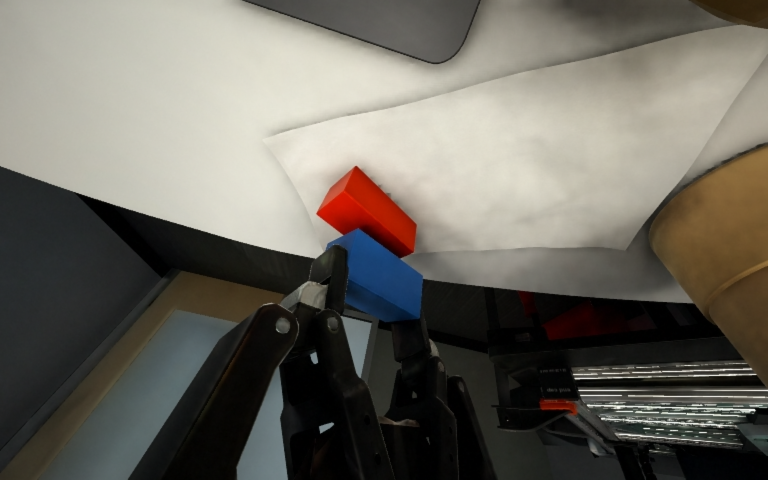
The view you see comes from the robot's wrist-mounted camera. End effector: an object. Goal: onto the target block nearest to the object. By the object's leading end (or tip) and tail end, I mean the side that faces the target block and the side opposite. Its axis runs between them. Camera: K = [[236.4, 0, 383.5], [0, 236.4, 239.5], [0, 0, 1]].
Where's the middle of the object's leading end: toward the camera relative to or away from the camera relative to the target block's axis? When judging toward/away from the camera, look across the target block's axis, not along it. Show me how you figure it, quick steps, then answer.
Leading end at (377, 259), target block at (366, 234)
Gap along the axis ≈ 8.1 mm
Pushed straight on, it lands at (380, 250)
Its miss has a component of 11.5 px away from the camera
Scale that way ≈ 1.03 px/mm
Offset = 11.5 / 1.03 = 11.2 mm
So: away
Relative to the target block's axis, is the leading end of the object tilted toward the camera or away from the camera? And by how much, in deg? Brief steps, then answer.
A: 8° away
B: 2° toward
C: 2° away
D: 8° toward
If it were straight, the object would be seen about 53° from end-on
It's seen about 61° from end-on
Its tail end leans 61 - 53 = 8° away from the camera, so its leading end points toward the camera
So: D
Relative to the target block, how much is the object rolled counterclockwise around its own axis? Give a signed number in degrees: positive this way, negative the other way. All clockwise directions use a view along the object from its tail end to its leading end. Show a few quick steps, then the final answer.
Across its leading end, its midline runs from (341, 235) to (406, 279)
Matched to the target block, that would run from (340, 235) to (407, 279)
So it's rolled about 2° clockwise
So: -2
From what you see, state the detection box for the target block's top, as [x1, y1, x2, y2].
[314, 190, 415, 267]
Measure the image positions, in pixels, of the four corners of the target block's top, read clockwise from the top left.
(314, 214), (343, 190), (415, 253), (383, 267)
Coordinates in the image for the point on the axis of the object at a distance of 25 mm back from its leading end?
(369, 297)
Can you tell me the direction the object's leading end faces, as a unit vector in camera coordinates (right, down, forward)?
[0.16, -0.81, 0.57]
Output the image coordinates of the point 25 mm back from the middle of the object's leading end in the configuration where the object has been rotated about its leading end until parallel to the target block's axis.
(369, 295)
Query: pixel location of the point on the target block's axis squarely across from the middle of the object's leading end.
(363, 244)
